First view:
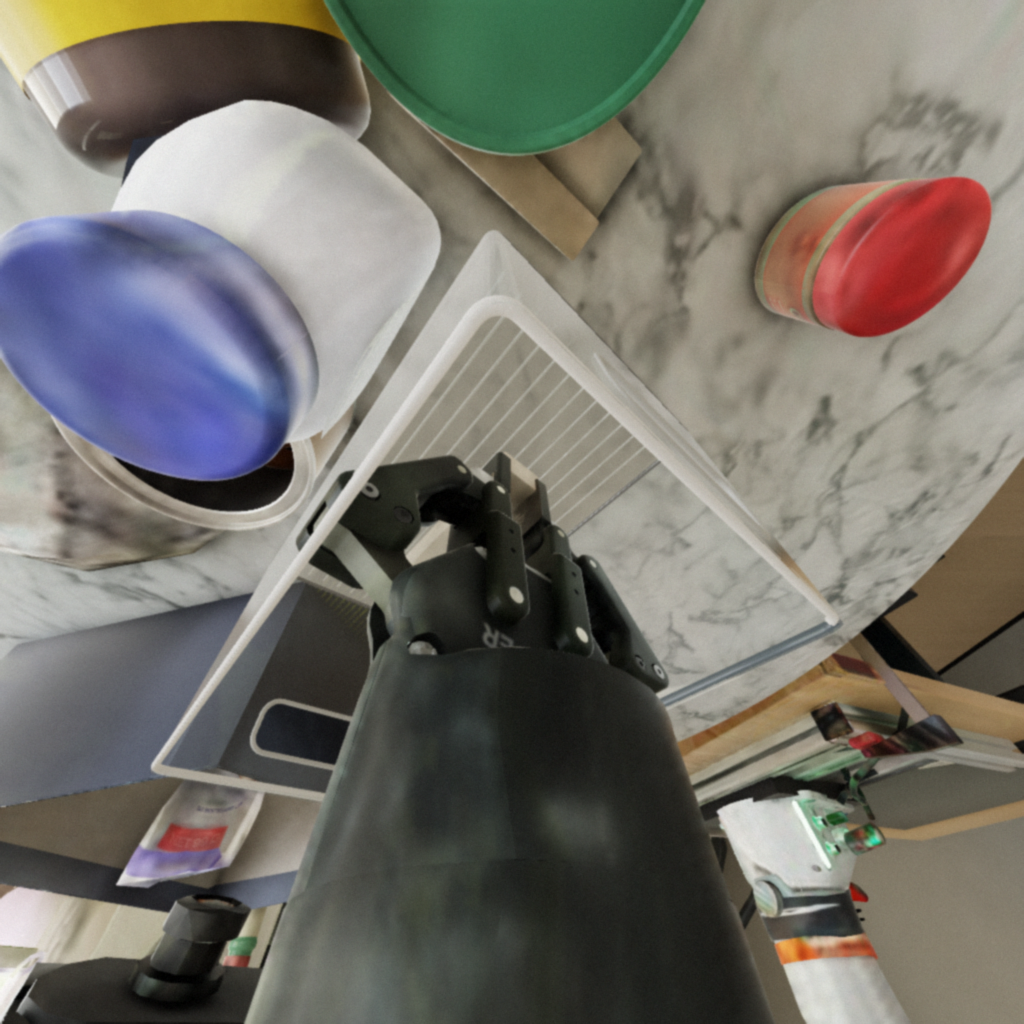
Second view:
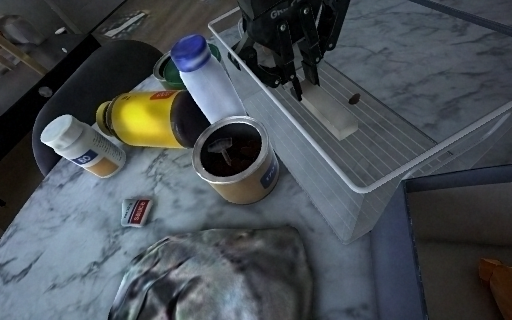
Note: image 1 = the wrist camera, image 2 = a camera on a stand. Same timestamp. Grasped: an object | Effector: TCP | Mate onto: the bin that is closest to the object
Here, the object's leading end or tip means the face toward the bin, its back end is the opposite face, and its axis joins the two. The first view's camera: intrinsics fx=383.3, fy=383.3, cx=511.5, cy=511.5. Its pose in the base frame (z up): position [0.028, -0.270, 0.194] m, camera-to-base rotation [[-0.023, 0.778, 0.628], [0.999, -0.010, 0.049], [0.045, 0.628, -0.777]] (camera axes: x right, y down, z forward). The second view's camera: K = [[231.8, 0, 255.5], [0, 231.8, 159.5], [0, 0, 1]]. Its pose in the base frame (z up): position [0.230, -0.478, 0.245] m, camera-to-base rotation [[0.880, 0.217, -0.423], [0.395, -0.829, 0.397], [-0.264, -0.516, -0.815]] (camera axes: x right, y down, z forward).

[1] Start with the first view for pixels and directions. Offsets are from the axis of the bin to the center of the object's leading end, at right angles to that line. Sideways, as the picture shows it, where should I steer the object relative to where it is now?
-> Further left

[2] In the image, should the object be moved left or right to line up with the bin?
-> Left

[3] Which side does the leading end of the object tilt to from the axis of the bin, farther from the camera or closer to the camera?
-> farther

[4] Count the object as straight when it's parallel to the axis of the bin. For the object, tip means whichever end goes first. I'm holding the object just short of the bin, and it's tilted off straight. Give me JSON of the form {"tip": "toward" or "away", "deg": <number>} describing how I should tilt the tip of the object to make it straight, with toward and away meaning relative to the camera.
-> {"tip": "toward", "deg": 4}

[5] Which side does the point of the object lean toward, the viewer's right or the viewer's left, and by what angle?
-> The viewer's right, 3°

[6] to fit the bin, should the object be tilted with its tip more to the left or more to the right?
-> left

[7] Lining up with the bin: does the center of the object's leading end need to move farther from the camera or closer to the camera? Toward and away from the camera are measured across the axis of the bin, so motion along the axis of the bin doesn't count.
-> farther

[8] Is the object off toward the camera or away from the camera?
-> toward the camera
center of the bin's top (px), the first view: (458, 507)
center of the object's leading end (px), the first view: (467, 519)
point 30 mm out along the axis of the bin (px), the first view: (454, 540)
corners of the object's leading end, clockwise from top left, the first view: (505, 450), (538, 476), (436, 574), (405, 555)
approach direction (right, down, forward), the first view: [-0.04, -0.63, 0.78]
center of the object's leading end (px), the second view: (323, 111)
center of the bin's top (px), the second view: (327, 126)
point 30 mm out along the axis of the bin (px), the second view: (327, 110)
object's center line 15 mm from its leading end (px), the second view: (322, 103)
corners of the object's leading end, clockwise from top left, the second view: (295, 96), (310, 87), (358, 129), (339, 141)
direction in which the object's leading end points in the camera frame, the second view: [0.35, 0.49, 0.80]
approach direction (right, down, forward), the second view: [0.26, 0.52, 0.81]
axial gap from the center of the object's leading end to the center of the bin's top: 19 mm
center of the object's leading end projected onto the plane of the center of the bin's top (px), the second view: (324, 121)
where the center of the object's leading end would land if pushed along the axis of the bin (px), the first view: (468, 498)

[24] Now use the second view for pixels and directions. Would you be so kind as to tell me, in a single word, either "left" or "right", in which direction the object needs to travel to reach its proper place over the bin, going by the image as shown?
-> right

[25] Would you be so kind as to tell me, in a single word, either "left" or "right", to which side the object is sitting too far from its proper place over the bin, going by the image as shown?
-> left

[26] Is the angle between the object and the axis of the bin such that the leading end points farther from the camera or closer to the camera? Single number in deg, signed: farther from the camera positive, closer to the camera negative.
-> 1

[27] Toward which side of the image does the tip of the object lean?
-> Right

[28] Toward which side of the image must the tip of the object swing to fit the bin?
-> Left
